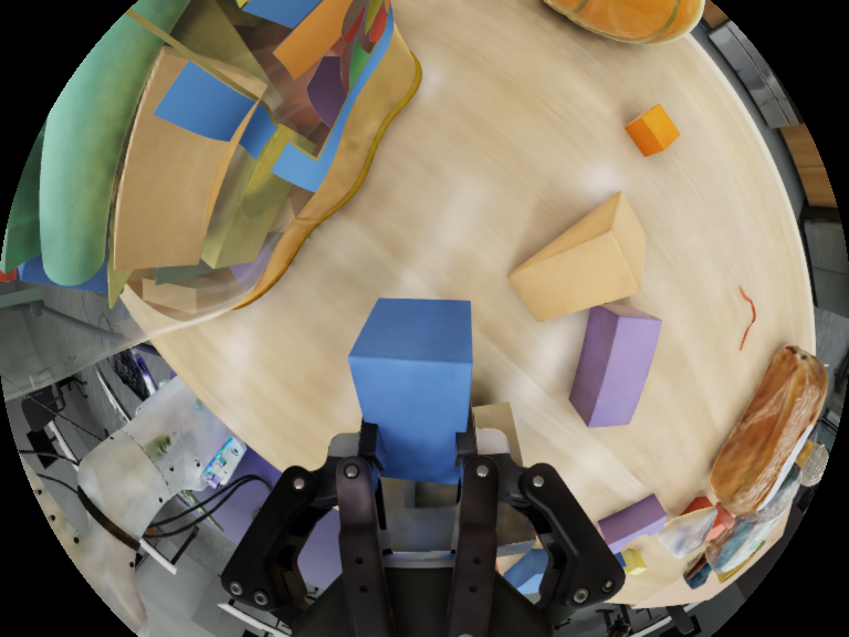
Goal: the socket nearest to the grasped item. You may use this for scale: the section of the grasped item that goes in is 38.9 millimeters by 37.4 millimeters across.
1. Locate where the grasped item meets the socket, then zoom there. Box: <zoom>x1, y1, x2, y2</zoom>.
<zoom>350, 310, 660, 620</zoom>
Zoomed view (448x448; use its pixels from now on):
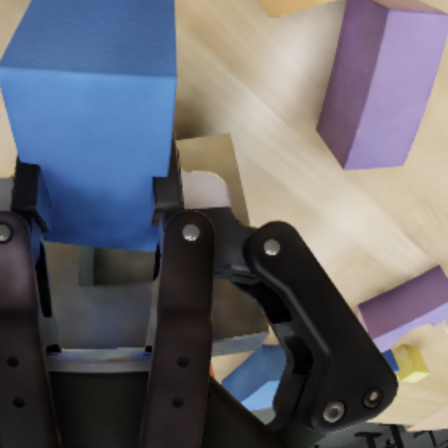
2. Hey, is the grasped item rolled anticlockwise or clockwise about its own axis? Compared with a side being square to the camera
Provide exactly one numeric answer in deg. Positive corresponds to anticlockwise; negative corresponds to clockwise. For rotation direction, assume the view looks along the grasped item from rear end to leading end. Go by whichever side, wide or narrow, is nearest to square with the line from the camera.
-10.1
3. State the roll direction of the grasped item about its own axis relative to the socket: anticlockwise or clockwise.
clockwise
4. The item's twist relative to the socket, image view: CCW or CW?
CW
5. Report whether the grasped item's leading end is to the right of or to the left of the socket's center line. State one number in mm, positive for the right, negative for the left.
-5.9
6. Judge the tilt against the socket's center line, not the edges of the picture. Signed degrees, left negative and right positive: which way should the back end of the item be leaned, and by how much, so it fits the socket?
-10.1°
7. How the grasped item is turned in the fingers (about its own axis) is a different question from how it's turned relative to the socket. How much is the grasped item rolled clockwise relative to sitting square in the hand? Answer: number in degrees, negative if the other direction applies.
7.2
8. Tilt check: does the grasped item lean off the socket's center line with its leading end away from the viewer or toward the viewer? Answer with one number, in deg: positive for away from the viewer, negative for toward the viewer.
-1.4
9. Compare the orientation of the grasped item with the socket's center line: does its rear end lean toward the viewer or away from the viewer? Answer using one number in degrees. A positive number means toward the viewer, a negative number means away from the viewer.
-1.4
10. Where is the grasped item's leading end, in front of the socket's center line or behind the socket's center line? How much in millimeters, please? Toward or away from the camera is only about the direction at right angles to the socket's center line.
behind, 6.5 mm
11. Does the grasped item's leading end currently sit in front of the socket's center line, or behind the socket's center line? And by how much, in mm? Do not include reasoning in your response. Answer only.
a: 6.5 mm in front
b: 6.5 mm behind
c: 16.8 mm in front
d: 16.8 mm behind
b
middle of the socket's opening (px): [135, 230]
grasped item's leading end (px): [106, 201]
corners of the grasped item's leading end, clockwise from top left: [64, 155], [161, 161], [157, 253], [43, 242]
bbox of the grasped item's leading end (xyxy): [43, 155, 161, 253]
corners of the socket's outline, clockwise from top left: [82, 186], [186, 175], [198, 277], [77, 286]
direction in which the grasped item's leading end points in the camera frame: [0.04, 0.85, 0.52]
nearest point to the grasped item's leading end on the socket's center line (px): [128, 209]
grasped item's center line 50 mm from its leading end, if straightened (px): [69, 111]
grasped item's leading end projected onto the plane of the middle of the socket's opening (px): [115, 221]
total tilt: 10.2°
